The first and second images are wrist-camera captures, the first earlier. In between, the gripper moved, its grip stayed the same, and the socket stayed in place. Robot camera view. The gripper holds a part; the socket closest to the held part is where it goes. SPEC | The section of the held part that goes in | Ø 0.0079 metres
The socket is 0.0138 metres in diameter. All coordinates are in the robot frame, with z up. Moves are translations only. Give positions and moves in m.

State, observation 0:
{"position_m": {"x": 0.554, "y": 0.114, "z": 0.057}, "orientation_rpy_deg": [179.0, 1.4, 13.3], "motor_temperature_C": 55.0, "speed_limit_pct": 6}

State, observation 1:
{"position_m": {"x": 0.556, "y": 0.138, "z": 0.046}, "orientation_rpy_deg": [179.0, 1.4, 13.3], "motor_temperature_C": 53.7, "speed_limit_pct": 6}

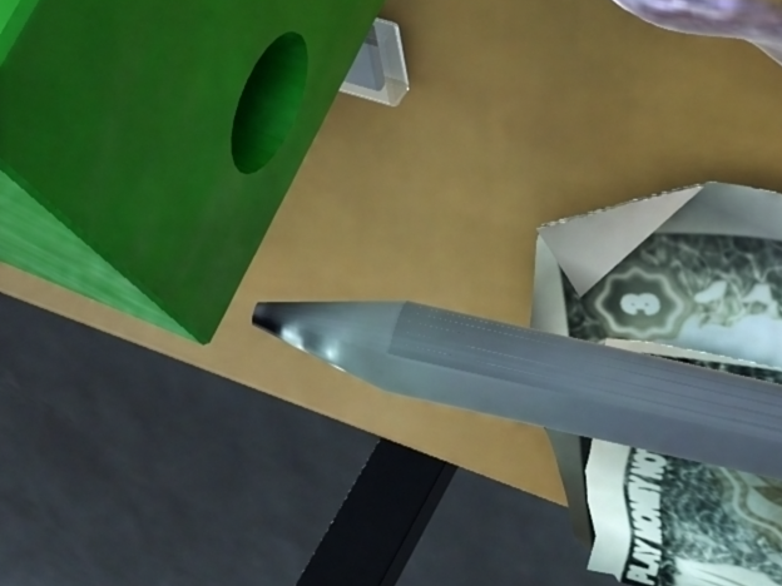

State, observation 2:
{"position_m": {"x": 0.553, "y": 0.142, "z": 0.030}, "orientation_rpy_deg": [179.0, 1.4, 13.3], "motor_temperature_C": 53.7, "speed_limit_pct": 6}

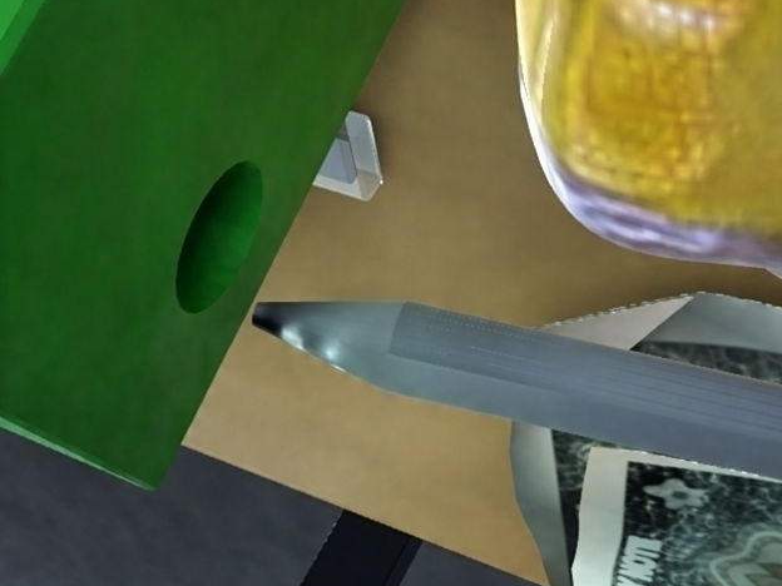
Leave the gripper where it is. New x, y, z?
{"x": 0.553, "y": 0.142, "z": 0.030}
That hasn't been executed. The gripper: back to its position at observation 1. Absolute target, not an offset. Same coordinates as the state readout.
{"x": 0.556, "y": 0.138, "z": 0.046}
